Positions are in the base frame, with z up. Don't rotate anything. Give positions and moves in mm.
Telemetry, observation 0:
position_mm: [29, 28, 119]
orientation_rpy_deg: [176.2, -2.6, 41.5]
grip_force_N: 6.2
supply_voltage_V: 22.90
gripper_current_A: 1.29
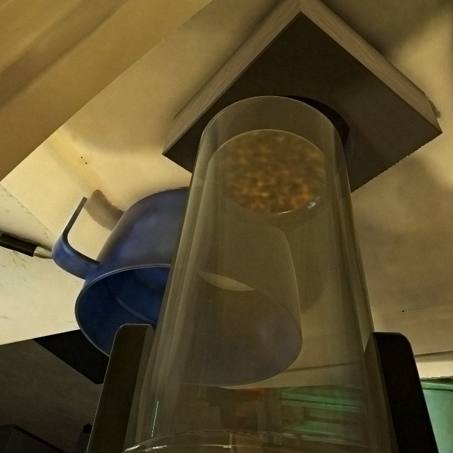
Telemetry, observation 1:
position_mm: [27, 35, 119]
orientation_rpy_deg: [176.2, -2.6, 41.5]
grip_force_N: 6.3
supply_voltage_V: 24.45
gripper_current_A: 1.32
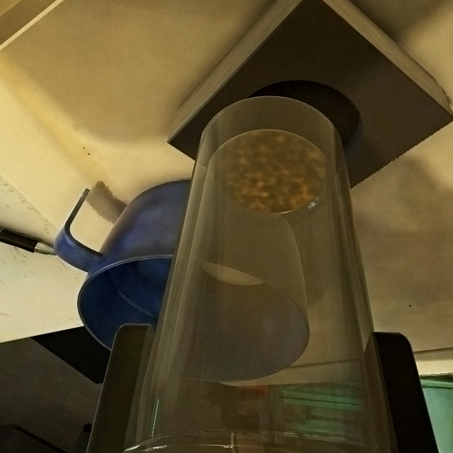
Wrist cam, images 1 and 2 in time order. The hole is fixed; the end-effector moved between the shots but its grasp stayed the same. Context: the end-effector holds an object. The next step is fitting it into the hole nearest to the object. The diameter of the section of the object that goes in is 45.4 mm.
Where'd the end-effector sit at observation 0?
[29, 28, 119]
